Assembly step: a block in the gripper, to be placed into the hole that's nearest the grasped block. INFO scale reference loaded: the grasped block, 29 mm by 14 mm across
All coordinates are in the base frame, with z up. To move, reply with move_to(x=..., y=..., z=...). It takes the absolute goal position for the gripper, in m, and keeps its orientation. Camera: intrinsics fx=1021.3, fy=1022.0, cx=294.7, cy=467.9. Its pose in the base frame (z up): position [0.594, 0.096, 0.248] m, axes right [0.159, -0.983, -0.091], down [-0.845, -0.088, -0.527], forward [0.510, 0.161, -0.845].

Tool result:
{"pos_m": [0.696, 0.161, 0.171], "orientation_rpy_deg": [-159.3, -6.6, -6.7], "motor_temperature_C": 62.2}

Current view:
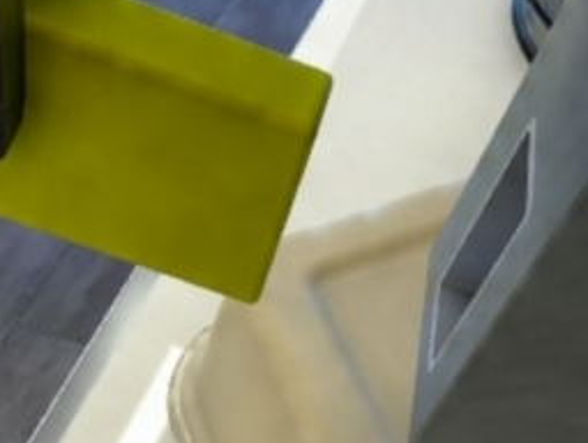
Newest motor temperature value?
62.2 C
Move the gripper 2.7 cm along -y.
move_to(x=0.696, y=0.134, z=0.171)
